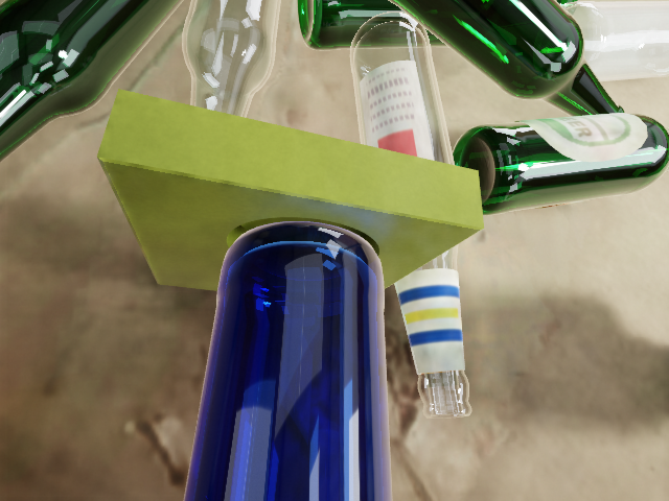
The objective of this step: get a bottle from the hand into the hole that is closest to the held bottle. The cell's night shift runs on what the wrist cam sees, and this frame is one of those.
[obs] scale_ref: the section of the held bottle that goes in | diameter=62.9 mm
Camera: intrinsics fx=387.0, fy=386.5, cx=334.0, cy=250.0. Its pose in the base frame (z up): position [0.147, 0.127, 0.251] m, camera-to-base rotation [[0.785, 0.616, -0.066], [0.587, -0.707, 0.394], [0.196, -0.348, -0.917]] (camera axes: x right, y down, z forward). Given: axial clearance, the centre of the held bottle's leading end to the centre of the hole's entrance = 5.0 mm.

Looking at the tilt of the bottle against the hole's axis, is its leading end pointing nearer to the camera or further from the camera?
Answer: further

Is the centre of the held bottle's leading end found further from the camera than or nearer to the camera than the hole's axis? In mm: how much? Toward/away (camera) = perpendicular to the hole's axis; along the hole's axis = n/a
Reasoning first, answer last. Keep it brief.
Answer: Leading end at [304, 254], hole at [303, 250]
Gap along the axis ≈ 5.0 mm
Pushed straight in, it lands at [305, 243]
Its miss has a component of 7.3 px nearer to the camera
Scale that way ≈ 0.87 px/mm
Offset = 7.3 / 0.87 = 8.4 mm
=> nearer, 8.4 mm

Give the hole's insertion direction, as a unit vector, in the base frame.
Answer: [-0.56, 0.83, 0.00]

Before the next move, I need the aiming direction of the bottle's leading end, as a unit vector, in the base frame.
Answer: [-0.56, 0.82, -0.12]

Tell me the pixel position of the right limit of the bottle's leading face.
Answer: [372, 259]

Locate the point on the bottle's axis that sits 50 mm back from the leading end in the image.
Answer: [297, 382]

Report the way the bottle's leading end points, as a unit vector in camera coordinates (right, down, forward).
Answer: [0.02, -0.88, 0.47]

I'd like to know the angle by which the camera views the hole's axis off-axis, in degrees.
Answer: 69 deg

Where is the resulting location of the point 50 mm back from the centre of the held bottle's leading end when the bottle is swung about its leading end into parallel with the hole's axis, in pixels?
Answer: [294, 384]
